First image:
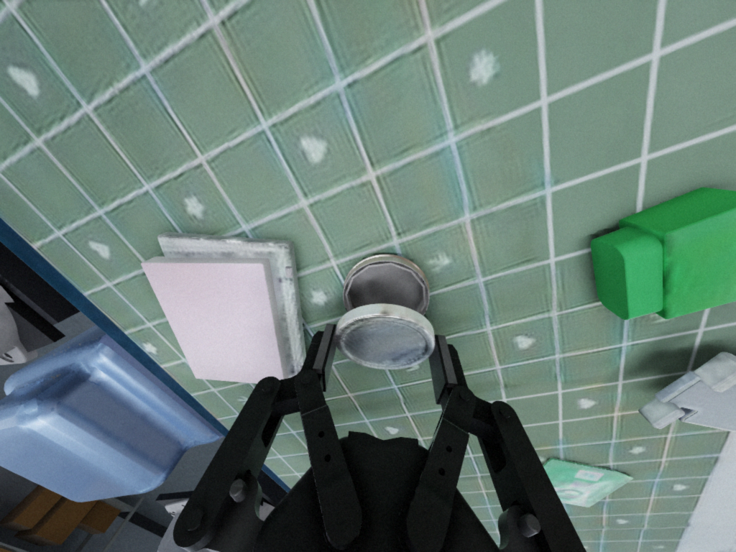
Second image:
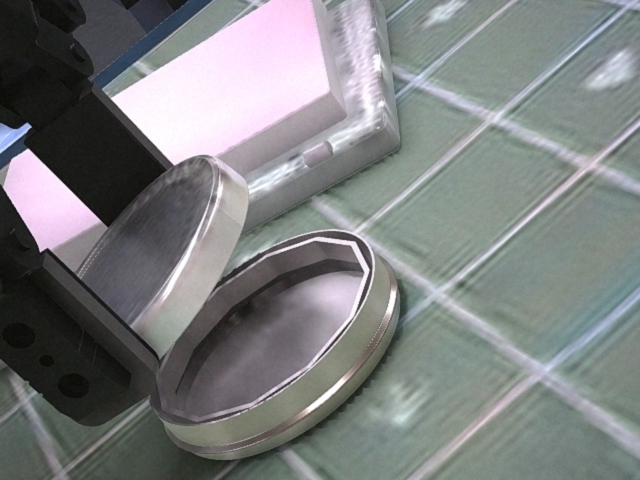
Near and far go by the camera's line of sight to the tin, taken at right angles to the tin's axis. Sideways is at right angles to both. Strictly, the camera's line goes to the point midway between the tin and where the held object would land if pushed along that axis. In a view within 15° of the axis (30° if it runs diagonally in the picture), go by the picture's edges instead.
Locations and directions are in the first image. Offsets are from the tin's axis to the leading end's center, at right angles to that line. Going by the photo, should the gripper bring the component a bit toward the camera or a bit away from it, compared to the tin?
A bit toward the camera, 15 mm.
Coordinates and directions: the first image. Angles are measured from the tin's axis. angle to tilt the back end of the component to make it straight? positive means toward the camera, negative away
+15°
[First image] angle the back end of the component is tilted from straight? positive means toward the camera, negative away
-15°
